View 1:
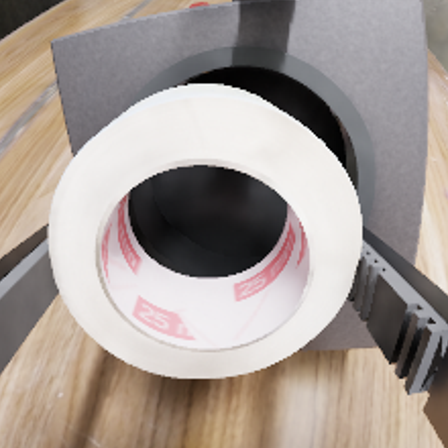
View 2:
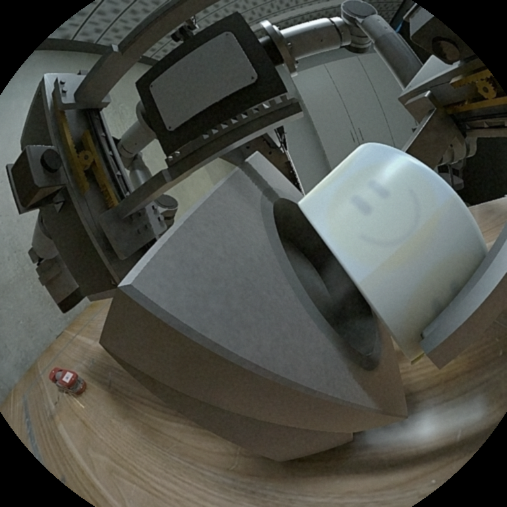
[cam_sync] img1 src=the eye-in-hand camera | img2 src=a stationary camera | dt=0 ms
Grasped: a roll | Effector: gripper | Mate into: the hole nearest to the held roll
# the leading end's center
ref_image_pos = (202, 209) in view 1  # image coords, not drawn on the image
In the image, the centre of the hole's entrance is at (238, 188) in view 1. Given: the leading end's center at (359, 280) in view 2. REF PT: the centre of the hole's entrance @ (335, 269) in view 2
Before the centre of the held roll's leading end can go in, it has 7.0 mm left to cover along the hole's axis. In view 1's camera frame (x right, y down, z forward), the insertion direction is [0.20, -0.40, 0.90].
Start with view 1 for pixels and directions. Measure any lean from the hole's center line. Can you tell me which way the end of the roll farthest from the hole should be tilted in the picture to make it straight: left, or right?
Left

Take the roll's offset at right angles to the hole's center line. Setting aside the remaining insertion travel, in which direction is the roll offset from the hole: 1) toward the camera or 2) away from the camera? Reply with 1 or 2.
2

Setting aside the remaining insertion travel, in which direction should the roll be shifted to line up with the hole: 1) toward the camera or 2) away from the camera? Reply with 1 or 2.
1

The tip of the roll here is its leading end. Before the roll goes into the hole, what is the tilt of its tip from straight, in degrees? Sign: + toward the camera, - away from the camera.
-3°
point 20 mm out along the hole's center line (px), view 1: (230, 218)
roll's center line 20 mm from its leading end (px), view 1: (201, 245)
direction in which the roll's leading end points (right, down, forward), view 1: [0.03, -0.40, 0.92]
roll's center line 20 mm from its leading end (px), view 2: (403, 243)
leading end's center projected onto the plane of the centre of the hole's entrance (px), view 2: (343, 290)
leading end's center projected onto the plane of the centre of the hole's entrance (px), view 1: (207, 199)

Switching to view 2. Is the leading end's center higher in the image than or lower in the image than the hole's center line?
lower

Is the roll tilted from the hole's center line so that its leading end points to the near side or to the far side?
near side

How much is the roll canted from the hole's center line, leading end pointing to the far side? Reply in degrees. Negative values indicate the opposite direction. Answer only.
-8

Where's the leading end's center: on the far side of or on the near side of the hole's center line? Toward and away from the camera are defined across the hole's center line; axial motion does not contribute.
near side

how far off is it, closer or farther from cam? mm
closer, 5.1 mm
